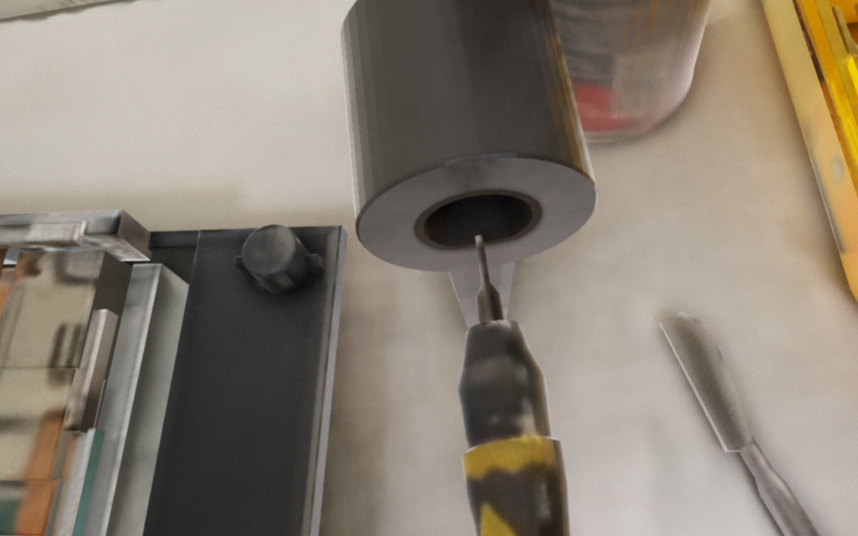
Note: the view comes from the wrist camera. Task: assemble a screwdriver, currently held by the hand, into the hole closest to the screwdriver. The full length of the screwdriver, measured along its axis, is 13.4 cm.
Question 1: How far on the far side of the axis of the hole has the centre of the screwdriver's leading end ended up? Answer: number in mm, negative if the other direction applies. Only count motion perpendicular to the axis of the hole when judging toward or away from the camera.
2.3
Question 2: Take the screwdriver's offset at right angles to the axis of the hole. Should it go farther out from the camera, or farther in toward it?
Farther in toward the camera, 2.3 mm.
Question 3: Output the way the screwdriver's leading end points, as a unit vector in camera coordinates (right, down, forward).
[-0.13, -0.90, 0.42]
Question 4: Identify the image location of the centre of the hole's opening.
x=478, y=222
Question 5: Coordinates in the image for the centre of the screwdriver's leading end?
x=478, y=236
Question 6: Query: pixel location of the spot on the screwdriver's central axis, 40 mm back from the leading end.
x=515, y=478
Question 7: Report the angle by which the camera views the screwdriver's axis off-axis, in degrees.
65 degrees
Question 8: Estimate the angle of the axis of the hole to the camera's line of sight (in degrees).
64 degrees
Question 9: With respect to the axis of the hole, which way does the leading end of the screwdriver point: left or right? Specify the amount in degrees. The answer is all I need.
right, 1 degree
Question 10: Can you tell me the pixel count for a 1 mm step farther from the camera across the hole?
2.6
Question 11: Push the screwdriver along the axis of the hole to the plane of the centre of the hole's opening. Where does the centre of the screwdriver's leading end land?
x=477, y=228
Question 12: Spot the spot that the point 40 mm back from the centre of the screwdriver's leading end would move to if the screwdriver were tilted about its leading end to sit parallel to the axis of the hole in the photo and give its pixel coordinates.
x=518, y=478
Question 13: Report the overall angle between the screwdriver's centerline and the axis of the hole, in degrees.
1 degree
